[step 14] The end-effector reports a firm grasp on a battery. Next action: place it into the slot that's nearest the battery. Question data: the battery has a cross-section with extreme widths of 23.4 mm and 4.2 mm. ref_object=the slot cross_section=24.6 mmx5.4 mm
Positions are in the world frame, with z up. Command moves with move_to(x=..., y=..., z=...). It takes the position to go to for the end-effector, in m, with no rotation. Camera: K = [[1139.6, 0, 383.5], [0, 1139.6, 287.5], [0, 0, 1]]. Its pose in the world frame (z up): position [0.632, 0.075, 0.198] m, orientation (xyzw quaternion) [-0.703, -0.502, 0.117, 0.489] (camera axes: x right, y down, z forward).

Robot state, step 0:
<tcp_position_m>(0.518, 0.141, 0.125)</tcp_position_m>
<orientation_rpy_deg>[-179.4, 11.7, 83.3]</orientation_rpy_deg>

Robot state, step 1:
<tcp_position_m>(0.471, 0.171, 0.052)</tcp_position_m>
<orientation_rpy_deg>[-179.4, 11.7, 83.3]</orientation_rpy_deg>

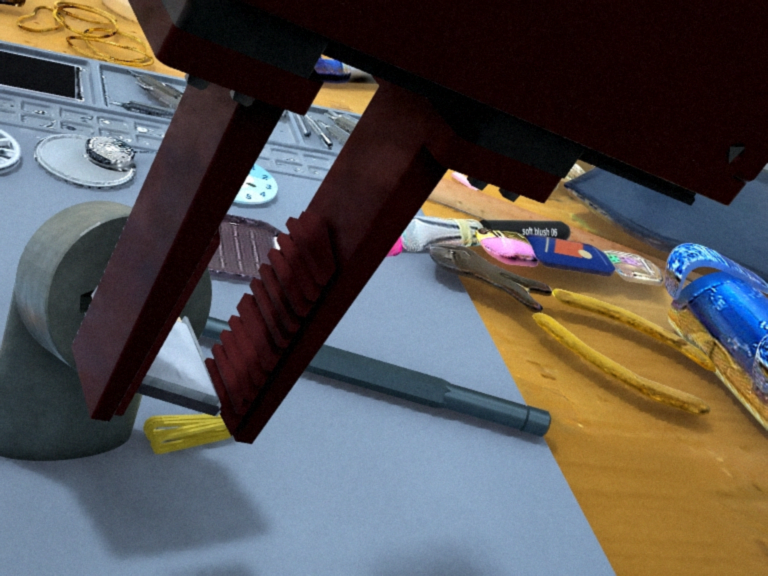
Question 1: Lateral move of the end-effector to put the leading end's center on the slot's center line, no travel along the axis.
move_to(x=0.471, y=0.172, z=0.051)
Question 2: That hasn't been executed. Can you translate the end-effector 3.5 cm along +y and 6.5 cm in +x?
move_to(x=0.536, y=0.206, z=0.052)
